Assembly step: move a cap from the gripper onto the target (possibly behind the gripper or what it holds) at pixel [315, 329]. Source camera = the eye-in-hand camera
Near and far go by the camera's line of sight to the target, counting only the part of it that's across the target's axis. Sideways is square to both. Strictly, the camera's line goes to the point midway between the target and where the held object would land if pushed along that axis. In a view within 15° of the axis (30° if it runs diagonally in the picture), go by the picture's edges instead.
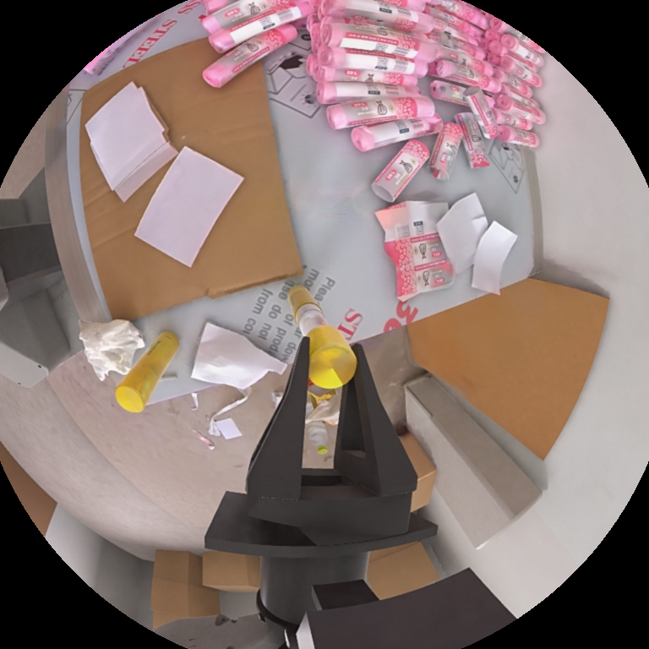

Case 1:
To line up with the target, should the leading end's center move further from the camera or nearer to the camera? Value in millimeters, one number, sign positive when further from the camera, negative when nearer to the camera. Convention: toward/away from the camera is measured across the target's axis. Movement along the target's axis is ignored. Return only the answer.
4
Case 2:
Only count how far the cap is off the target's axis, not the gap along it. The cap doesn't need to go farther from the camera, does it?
Yes, it does.
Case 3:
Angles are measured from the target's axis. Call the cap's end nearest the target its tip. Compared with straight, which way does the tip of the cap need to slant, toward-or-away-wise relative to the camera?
Toward the camera
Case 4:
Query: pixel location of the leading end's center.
x=324, y=345
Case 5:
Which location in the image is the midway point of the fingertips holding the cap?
x=329, y=343
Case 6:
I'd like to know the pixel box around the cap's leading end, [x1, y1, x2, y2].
[303, 325, 344, 363]
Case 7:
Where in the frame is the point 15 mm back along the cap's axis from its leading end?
x=328, y=356
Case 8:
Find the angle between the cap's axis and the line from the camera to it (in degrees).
25.2
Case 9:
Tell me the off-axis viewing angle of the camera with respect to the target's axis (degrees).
25.0
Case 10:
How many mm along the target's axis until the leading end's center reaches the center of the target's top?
34 mm
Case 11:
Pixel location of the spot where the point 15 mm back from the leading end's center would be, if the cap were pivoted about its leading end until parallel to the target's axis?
x=330, y=356
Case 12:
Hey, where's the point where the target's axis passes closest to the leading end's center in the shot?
x=325, y=350
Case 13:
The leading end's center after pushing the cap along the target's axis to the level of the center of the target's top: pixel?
x=313, y=325
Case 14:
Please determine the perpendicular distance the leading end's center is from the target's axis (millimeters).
4
